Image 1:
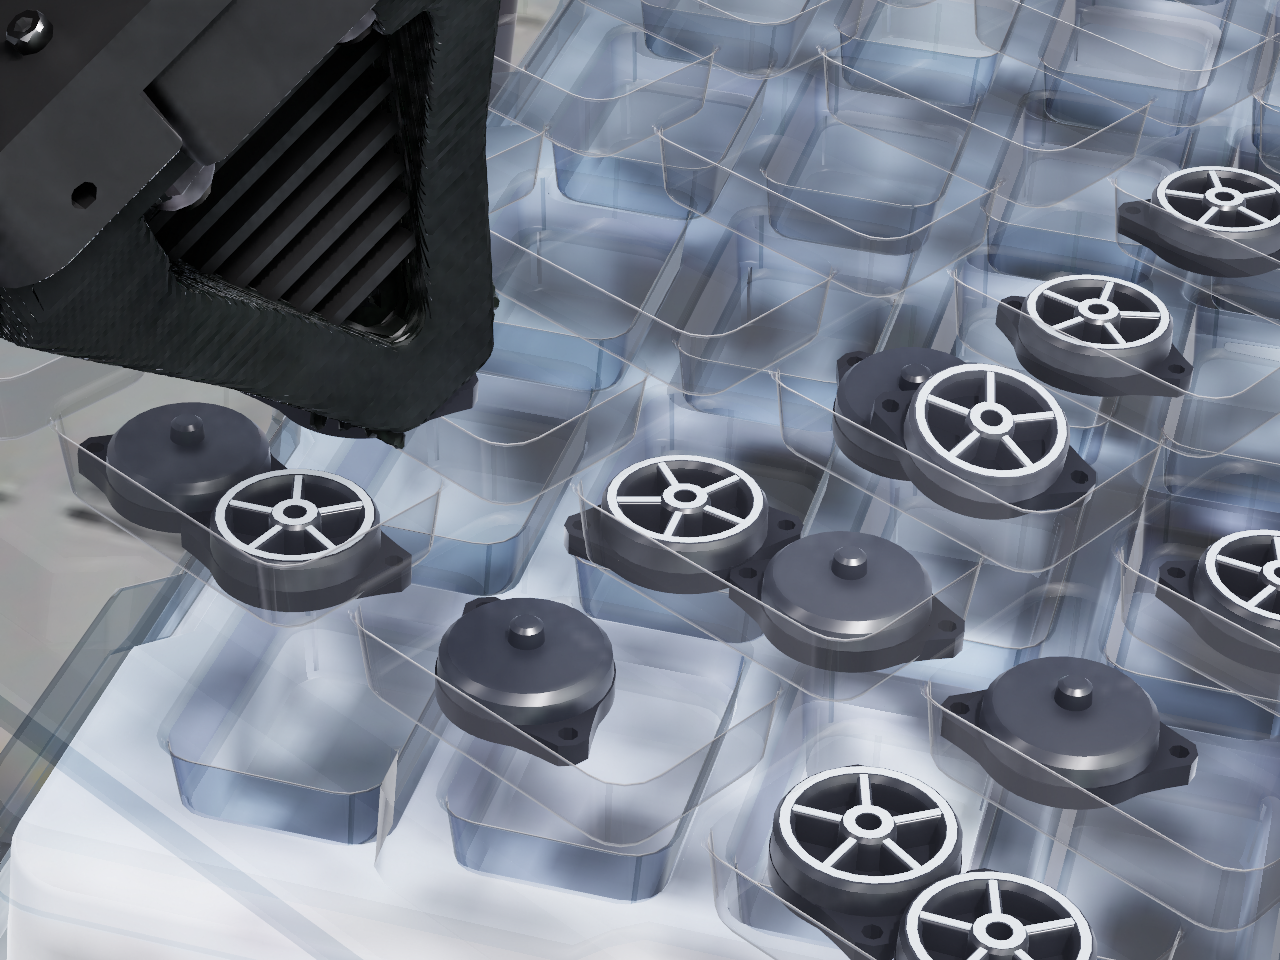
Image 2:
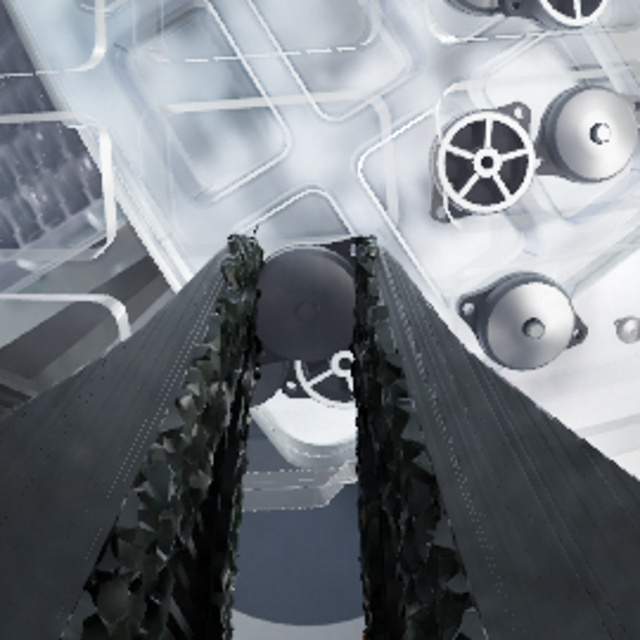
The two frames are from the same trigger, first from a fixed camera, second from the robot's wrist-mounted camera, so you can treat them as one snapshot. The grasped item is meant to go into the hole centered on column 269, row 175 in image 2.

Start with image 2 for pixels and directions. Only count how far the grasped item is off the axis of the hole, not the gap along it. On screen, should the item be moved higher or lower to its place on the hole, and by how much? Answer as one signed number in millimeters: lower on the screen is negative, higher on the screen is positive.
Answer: +20.0 mm
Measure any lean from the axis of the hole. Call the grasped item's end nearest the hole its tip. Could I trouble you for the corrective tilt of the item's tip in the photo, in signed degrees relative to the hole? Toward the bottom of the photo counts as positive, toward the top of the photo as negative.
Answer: -2.0°
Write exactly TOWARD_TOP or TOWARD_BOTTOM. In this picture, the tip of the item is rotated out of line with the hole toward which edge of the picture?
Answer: TOWARD_BOTTOM
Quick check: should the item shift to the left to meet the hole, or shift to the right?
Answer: It should shift to the left.
